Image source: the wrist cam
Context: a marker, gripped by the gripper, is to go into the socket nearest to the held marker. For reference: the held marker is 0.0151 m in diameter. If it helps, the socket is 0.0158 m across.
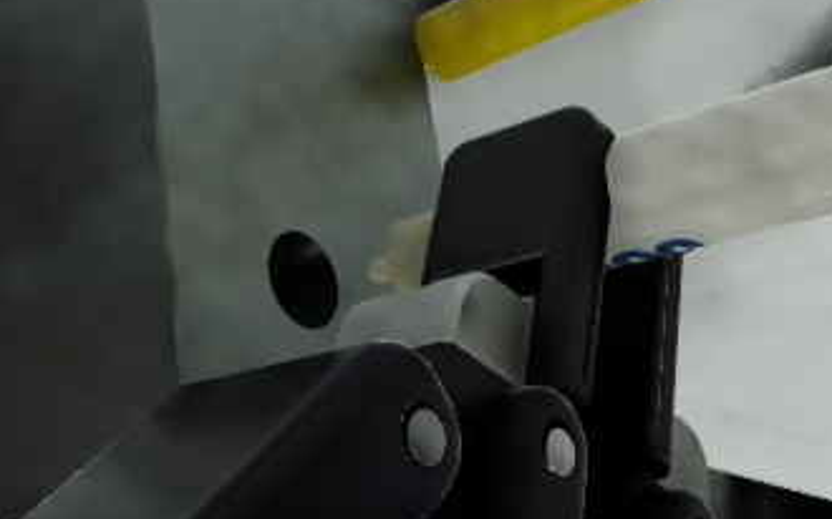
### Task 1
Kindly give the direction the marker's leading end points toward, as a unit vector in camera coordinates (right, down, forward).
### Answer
[-0.77, 0.24, 0.59]
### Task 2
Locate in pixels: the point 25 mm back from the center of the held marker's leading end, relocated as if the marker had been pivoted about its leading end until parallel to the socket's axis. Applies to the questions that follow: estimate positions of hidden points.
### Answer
[519, 218]
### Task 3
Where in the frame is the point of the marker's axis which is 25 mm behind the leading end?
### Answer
[515, 231]
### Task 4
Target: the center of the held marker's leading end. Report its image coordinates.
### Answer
[370, 273]
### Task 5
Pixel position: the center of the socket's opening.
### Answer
[304, 279]
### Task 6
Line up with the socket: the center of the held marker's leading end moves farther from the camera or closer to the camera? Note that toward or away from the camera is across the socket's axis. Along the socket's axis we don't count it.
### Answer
farther
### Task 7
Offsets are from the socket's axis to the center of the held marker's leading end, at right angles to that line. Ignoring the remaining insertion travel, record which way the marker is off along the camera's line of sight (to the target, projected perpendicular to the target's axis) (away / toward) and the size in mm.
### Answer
Toward, 9.2 mm
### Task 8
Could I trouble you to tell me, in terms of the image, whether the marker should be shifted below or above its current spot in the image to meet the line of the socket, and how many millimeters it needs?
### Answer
Above, 2.5 mm
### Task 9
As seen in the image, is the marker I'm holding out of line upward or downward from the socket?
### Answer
downward
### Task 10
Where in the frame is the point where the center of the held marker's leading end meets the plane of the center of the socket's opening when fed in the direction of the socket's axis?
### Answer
[273, 309]
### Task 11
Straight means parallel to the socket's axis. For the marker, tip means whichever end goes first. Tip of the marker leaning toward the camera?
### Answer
No
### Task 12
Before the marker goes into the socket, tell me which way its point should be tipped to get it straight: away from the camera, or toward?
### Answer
Toward
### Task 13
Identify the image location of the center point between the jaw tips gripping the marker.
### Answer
[564, 172]
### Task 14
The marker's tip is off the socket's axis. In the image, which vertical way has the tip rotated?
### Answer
Up
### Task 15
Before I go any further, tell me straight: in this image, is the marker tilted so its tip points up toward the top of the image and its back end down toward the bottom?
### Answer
Yes
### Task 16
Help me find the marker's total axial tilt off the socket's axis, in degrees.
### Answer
6
